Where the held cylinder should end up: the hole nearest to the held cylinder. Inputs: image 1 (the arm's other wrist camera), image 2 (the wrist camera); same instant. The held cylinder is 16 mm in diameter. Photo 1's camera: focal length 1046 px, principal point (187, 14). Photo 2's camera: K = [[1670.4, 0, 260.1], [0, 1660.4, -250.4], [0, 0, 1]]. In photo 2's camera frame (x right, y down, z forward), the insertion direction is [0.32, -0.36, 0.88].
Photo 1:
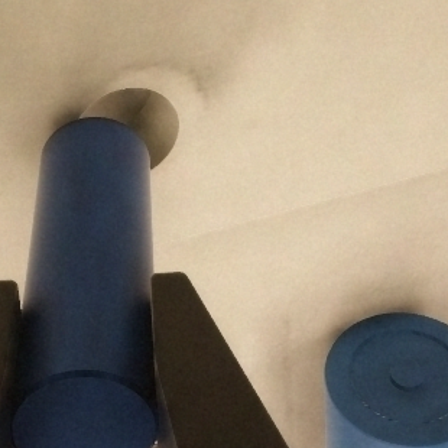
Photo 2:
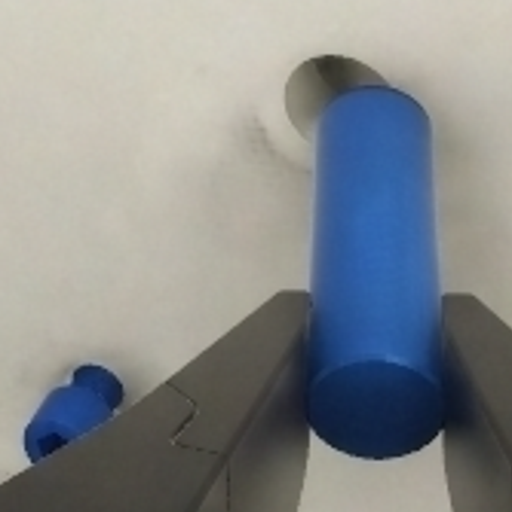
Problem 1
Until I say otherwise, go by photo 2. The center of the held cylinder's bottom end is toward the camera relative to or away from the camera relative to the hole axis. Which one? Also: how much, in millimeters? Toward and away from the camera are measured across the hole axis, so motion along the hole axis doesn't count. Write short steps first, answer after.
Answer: Photo 2: leading end at (373, 130), hole at (341, 108)
Photo 1: leading end at (95, 161), hole at (126, 135)
Let g be the gap along the axis, d the offset away from photo 2's camera, and s the offset to the right in photo 2
s ≈ 5.4 mm
In photo 2 it looks 0.7 mm out along the axis: 0.6 g + 0.8 d - 0.01 s = 0.7
In photo 1 it looks 1.4 mm out along the axis: 0.62 g - 0.6 d - 0.5 s = 1.4
Solving: g = 4.4 mm, d = -2.3 mm
Answer: toward, 2.3 mm

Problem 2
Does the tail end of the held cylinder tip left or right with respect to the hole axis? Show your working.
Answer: Leading end at (373, 130)
30 mm back along its center line: (374, 286)
If it were straight, that would be at (310, 268)
The difference has a component of 66.3 px right
At about 8.4 px/mm, that's 66.3 / 8.4 = 7.9 mm
Its tail end leans asin(7.9 / 30) = 15° that way, so its leading end points left
Answer: right

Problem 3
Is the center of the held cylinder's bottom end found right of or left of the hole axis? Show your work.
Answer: Leading end at (373, 130), hole at (341, 108)
Gap along the axis ≈ 4.3 mm
Pushed straight in, it lands at (381, 113)
Its miss has a component of 38.7 px right
Scale that way ≈ 7.23 px/mm
Offset = 38.7 / 7.23 = 5.4 mm
Answer: right
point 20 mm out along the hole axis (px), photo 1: (165, 219)
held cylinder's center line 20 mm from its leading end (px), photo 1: (91, 249)
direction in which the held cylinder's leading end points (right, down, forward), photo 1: [-0.05, -0.44, 0.89]
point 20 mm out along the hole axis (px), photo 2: (298, 192)
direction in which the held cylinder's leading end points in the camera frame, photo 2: [0.06, -0.42, 0.90]
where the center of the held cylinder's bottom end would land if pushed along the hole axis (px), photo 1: (88, 144)

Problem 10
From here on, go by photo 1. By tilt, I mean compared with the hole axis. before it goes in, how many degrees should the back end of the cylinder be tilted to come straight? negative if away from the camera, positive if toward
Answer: -8°

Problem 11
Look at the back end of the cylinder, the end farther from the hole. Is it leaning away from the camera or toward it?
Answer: Toward it
